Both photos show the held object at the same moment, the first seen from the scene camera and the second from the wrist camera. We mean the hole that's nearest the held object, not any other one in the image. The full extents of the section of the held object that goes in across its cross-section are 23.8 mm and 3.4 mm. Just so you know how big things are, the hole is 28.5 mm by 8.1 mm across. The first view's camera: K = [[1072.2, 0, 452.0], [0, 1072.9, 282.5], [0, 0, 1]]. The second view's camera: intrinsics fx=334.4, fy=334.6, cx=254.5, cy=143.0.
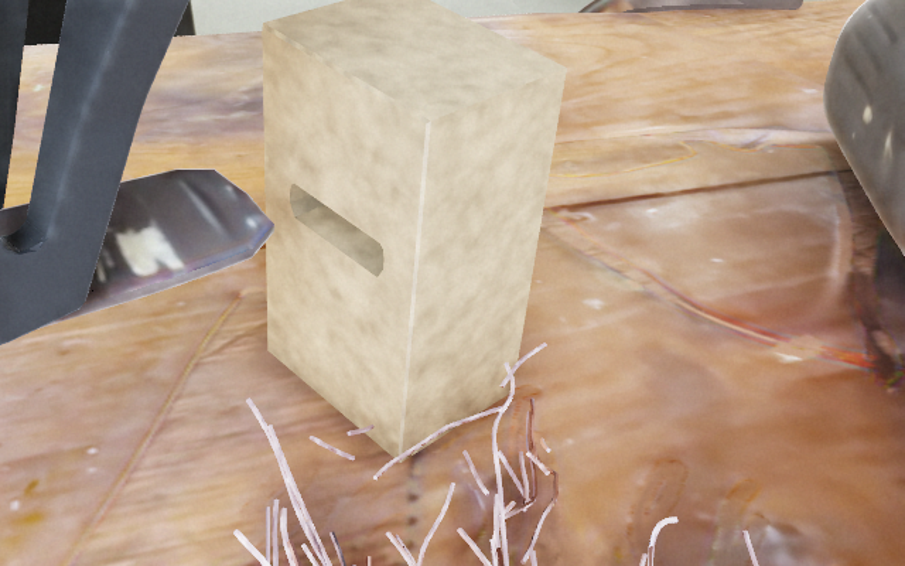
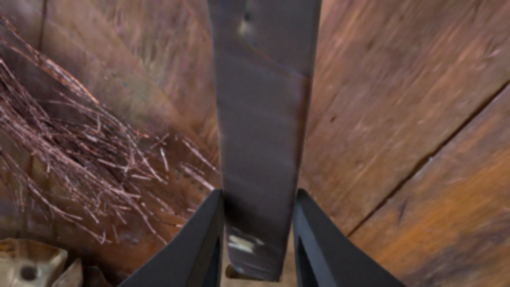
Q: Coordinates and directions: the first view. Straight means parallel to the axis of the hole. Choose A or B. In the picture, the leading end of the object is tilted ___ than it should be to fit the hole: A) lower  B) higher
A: A
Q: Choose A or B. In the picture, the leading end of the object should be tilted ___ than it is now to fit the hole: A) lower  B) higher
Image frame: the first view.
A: B
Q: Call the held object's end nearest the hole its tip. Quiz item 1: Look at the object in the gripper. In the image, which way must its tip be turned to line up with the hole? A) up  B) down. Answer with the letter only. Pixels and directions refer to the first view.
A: A
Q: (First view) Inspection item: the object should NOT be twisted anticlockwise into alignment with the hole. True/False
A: False
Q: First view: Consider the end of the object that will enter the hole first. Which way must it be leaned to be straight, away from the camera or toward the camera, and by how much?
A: Toward the camera, 4.0°
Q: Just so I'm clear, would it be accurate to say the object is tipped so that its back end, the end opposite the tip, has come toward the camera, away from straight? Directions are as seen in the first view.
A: Yes
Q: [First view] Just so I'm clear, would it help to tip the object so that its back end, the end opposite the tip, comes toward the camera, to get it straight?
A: No
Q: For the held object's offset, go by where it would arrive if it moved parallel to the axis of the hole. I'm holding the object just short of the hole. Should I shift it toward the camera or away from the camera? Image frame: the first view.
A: I should shift it away from the camera.
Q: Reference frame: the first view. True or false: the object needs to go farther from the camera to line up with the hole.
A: True
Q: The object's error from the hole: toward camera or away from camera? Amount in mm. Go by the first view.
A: Toward camera, 8.1 mm.
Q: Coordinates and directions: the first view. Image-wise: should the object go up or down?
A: Down
